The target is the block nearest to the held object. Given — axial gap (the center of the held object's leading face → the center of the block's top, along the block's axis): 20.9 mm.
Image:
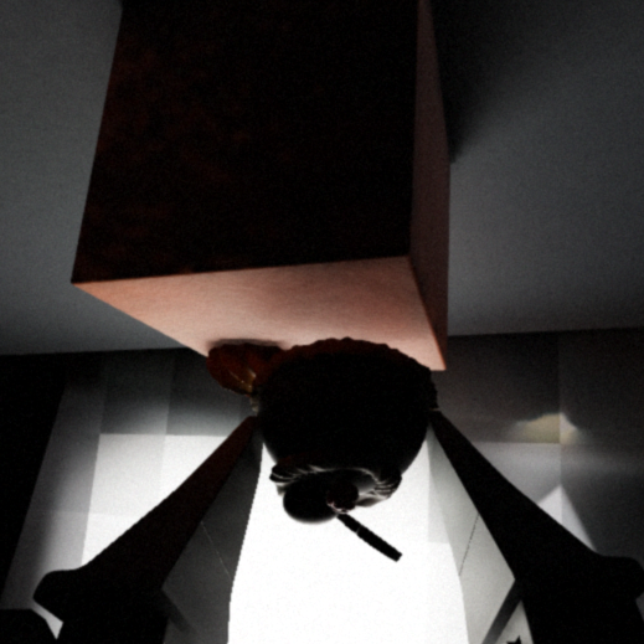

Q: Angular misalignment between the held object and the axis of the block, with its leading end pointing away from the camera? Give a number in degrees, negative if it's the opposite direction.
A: 21

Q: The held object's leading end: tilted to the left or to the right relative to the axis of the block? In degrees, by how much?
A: 1° left

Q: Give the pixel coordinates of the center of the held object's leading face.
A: (345, 394)

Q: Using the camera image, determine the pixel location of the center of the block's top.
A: (293, 335)

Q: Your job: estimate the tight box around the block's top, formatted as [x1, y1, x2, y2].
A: [66, 253, 447, 374]

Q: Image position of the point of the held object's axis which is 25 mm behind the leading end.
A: (344, 458)

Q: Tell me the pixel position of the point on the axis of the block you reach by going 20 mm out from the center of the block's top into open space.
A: (288, 388)

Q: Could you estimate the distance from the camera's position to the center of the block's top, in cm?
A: 17.6 cm

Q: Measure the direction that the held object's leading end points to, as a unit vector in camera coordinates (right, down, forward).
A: [0.00, -0.84, 0.54]

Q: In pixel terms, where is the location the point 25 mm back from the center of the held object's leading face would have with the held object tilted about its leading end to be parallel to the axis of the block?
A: (340, 465)

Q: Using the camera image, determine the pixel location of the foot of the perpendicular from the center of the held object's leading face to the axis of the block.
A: (288, 391)
